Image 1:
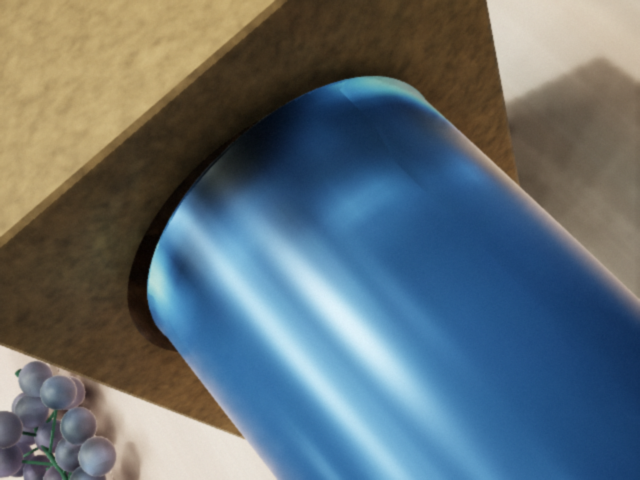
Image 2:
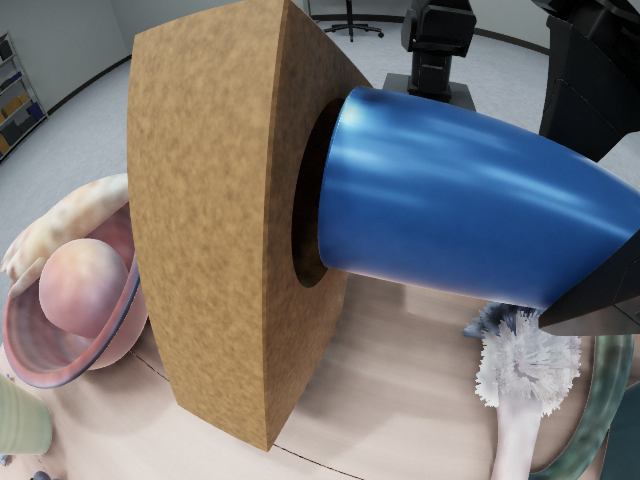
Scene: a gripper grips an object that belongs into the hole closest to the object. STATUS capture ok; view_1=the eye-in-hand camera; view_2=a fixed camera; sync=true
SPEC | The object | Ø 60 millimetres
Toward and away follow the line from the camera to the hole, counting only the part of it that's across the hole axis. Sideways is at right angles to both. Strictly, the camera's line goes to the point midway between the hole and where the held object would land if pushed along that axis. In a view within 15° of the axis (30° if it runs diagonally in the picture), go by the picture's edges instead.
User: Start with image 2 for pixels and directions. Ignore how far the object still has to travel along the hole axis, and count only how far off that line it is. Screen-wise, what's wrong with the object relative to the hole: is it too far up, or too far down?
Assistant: It's too far up on the screen.
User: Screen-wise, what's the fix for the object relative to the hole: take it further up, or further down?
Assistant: Take it further down on the screen.
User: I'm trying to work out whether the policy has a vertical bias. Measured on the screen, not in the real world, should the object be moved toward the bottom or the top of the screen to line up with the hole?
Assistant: Bottom
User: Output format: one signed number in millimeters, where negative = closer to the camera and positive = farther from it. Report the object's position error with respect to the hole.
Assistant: 2.8
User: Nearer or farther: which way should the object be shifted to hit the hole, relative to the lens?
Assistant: Nearer
